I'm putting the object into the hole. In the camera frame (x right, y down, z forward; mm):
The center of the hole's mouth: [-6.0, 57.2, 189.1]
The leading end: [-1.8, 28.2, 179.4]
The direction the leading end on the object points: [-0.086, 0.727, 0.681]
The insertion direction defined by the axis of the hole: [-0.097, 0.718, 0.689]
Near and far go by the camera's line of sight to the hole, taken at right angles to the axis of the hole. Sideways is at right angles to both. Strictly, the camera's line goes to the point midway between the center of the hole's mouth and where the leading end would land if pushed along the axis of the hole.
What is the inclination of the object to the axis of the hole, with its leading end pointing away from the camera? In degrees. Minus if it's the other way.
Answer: -1
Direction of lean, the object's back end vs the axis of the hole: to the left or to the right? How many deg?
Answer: 1° left
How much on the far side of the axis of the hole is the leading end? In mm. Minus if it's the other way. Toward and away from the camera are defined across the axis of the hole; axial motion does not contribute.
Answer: 13.1
